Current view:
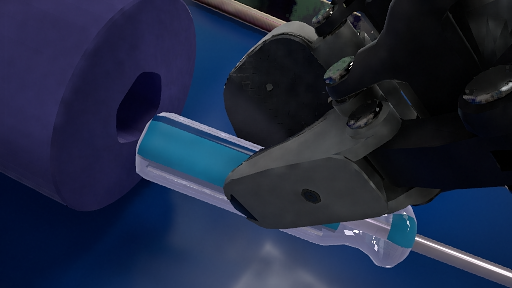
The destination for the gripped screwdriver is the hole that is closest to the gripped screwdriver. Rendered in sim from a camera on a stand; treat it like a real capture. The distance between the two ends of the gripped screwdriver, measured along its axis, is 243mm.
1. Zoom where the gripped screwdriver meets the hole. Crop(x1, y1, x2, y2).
crop(80, 30, 290, 240)
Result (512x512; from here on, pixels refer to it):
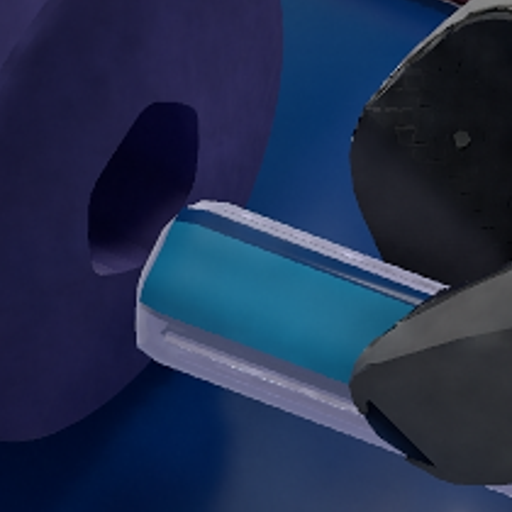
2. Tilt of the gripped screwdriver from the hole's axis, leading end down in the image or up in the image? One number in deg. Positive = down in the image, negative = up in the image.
4.1
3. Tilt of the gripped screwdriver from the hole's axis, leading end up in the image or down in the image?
Down
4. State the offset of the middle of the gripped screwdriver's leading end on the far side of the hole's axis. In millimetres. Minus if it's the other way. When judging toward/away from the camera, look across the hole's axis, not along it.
5.4
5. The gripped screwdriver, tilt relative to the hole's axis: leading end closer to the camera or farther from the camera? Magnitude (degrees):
7.8° closer
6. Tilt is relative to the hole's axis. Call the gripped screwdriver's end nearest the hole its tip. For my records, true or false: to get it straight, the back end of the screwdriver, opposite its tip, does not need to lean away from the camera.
True
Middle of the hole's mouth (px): (147, 189)
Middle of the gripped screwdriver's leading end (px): (159, 268)
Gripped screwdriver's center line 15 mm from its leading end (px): (265, 308)
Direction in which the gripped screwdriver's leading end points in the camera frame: [-0.94, -0.35, 0.01]
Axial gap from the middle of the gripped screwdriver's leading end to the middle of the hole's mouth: 3.7 mm
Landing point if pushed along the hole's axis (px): (135, 256)
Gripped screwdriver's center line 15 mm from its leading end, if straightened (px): (258, 314)
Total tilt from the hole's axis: 8.8°
